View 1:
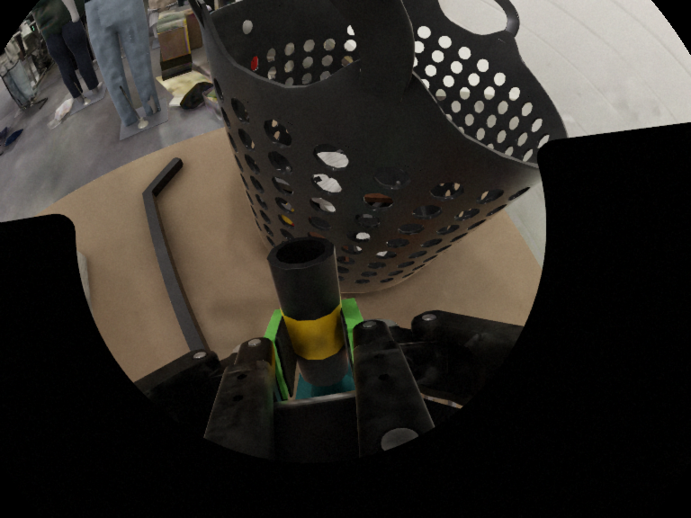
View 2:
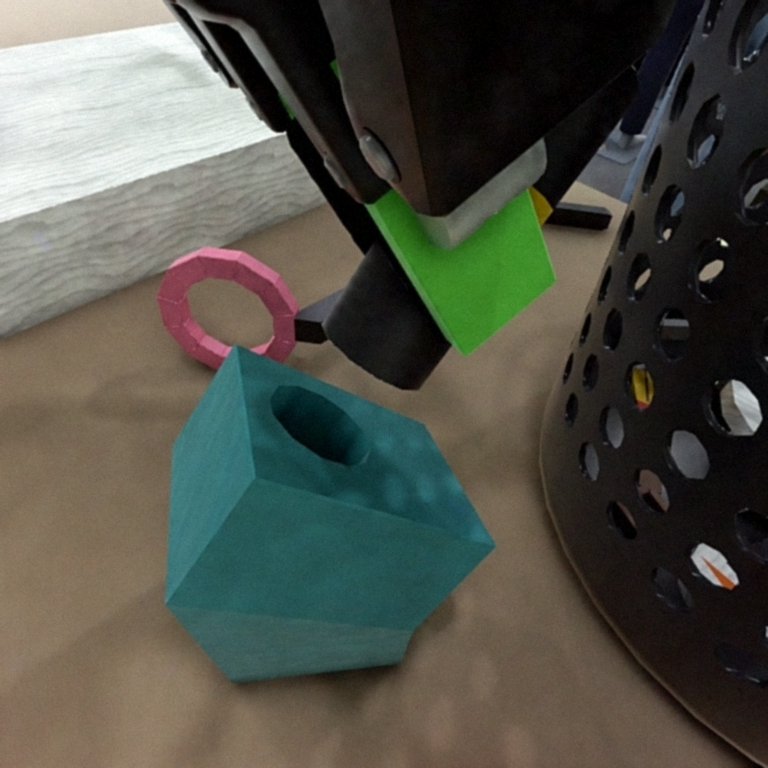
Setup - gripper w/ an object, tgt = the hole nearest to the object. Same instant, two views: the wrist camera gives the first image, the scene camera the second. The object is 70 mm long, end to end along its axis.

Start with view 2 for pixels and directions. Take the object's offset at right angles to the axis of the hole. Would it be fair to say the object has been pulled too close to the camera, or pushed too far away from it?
pushed
